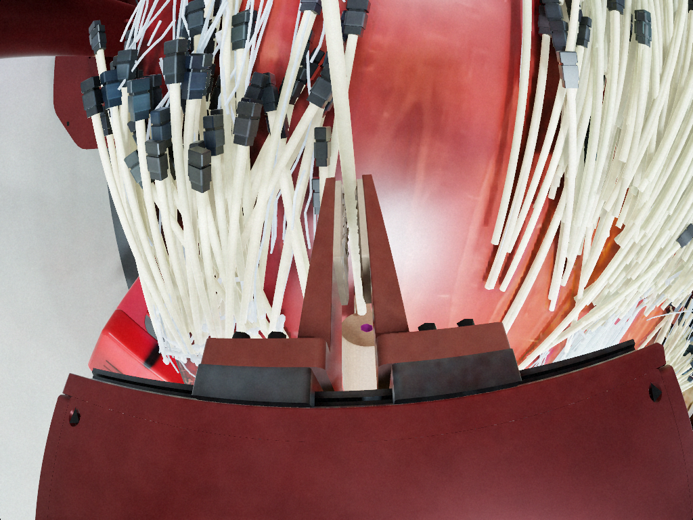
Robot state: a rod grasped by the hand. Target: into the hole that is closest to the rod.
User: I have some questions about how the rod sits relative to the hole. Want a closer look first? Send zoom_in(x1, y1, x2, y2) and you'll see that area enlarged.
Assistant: zoom_in(310, 260, 410, 360)
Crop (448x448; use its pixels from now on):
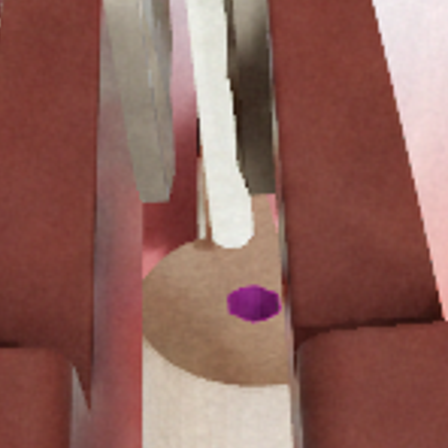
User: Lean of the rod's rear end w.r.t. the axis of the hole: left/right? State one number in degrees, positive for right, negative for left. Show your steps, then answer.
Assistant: Leading end at [232, 231]
30 mm back along its center line: [216, 57]
If it were straight, that would be at [233, 13]
The difference has a component of 15.5 px left
At about 9.43 px/mm, that's 15.5 / 9.43 = 1.6 mm
Its rear end leans asin(1.6 / 30) = 3° that way, so its leading end points right
So: -3
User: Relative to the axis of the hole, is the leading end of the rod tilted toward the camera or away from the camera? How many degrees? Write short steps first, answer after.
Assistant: If it were straight, the rod would be seen about 51° from end-on
It's seen about 37° from end-on
Its rear end leans 51 - 37 = 14° toward the camera, so its leading end points away from the camera
So: 14 degrees away
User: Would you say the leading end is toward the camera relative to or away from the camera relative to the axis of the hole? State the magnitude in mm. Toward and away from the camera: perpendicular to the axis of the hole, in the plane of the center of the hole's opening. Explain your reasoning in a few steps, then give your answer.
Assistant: Leading end at [232, 231], hole at [254, 303]
Gap along the axis ≈ 8.6 mm
Pushed straight in, it lands at [231, 285]
Its miss has a component of 17.8 px away from the camera
Scale that way ≈ 5.32 px/mm
Offset = 17.8 / 5.32 = 3.3 mm
So: 3.3 mm away
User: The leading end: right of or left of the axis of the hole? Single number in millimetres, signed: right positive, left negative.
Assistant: -2.8
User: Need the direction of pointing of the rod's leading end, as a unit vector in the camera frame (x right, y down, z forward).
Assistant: [0.09, 0.73, 0.68]
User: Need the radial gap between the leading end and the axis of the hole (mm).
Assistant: 4.3
